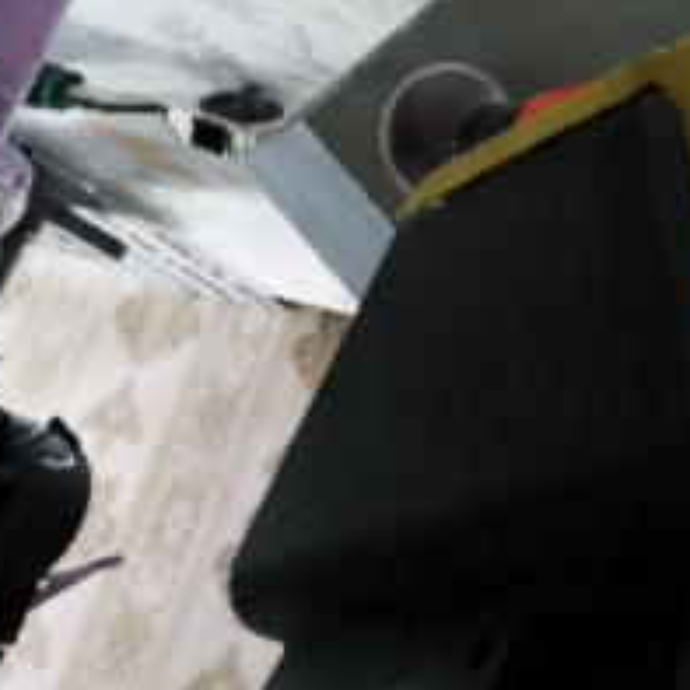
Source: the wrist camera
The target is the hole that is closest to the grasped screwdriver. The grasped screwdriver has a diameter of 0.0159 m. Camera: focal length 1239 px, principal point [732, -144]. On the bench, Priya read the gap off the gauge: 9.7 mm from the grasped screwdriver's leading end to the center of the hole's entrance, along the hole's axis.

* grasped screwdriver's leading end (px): [493, 153]
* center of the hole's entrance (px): [451, 135]
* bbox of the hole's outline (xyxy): [387, 70, 512, 202]
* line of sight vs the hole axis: 23 degrees
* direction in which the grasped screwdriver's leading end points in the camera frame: [-0.62, 0.32, 0.71]
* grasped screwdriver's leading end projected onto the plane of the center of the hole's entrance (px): [470, 163]

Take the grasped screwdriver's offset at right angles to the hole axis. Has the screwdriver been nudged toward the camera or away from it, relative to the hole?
Away from it
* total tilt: 6 degrees
